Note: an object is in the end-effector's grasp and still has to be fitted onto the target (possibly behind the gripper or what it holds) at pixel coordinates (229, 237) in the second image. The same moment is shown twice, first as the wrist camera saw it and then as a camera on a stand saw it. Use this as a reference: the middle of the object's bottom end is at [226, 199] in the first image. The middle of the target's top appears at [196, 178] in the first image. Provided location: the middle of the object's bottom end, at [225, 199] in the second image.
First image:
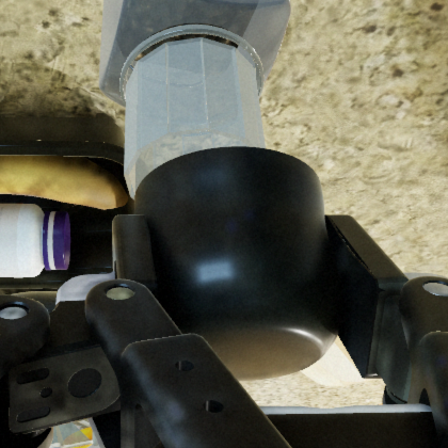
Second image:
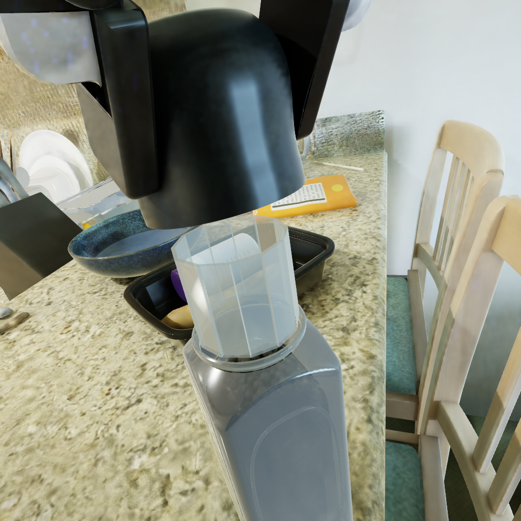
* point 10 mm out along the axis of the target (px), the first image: [198, 206]
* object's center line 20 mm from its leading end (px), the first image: [231, 271]
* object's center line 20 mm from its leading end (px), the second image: [204, 126]
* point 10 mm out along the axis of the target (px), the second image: [223, 210]
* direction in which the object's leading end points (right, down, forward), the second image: [0.24, 0.90, 0.36]
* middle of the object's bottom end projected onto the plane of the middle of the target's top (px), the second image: [237, 253]
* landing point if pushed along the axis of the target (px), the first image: [221, 148]

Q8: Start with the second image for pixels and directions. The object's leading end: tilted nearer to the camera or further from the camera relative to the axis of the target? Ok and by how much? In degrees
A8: 6.1 degrees nearer

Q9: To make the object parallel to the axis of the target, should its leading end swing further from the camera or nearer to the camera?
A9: further

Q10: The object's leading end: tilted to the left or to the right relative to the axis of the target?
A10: right

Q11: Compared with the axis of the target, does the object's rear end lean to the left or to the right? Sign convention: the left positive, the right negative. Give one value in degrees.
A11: 4.0

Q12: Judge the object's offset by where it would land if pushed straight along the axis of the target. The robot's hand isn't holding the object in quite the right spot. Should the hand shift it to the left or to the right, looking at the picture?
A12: It should shift it to the left.

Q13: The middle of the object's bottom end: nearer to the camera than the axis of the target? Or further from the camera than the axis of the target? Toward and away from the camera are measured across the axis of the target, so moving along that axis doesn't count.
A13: nearer

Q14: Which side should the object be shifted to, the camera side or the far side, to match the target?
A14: The far side, 13.9 mm.
